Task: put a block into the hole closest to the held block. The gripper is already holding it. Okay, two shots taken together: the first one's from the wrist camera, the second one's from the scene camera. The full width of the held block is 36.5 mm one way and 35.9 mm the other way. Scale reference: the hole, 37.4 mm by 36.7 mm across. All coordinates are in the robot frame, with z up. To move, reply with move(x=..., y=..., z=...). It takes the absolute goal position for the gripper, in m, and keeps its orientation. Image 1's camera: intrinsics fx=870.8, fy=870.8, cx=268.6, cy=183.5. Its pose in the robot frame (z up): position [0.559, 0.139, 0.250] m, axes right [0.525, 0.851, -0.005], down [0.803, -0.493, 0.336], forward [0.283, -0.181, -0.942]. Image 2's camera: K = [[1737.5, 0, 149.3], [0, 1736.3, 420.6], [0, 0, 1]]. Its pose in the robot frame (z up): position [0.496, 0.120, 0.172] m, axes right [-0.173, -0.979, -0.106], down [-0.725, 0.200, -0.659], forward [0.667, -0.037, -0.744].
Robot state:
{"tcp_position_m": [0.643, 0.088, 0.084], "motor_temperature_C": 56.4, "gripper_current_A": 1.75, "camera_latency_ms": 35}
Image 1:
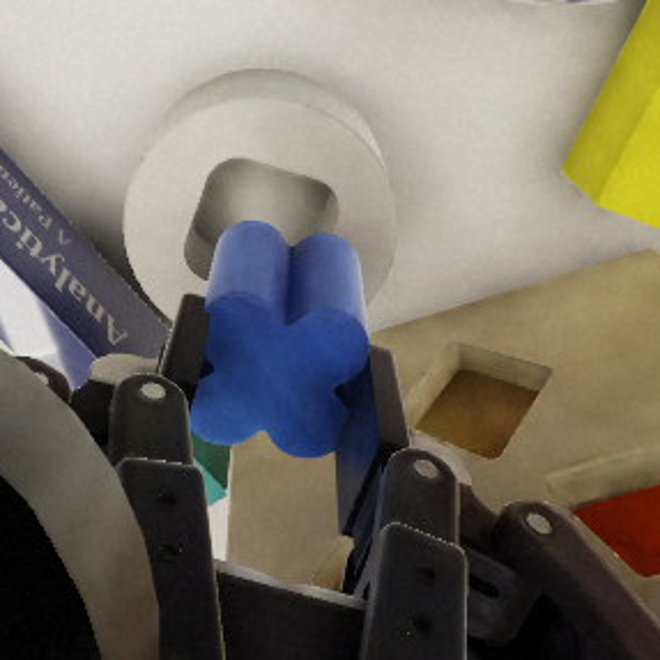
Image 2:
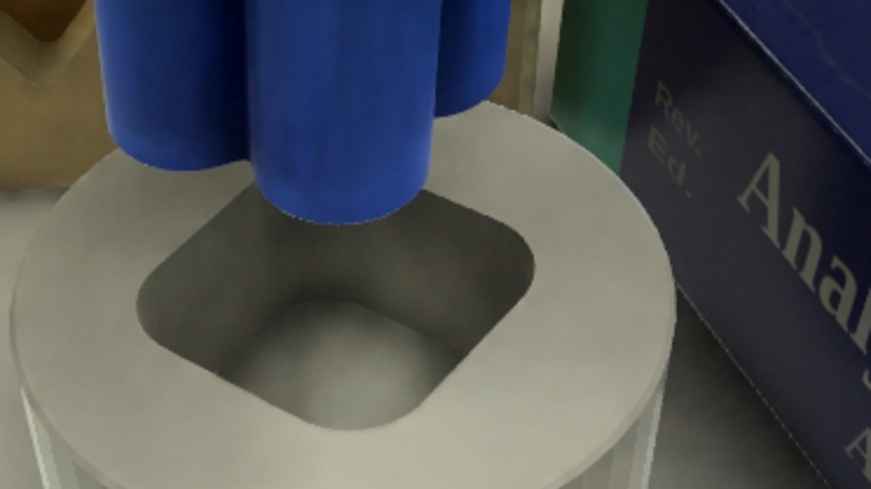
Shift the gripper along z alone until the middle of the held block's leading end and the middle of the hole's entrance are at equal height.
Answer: move(x=0.643, y=0.088, z=0.065)
